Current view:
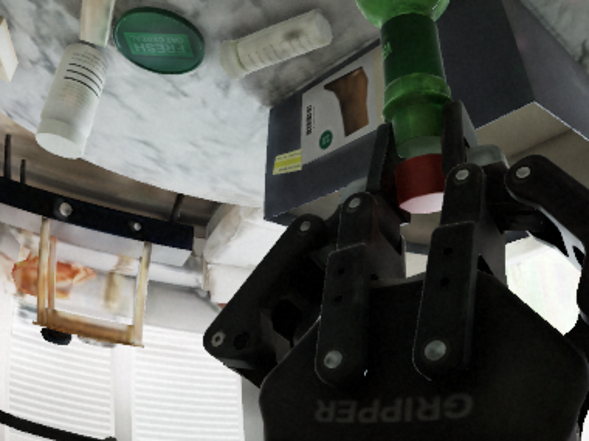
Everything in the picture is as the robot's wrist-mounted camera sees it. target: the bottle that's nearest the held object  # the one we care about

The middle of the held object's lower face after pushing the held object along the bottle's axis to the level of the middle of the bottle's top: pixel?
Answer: [424, 149]
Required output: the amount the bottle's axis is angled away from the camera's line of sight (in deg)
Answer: 64.2°
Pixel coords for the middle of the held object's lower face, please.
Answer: [426, 166]
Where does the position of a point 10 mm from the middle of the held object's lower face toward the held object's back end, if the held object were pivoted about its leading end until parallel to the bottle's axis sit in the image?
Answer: [430, 191]
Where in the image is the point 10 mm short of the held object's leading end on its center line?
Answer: [430, 192]
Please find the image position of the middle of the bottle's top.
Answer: [423, 148]
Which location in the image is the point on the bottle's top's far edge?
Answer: [425, 160]
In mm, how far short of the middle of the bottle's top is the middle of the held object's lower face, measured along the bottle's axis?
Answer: 7 mm
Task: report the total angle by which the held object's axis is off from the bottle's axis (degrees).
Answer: 2.3°
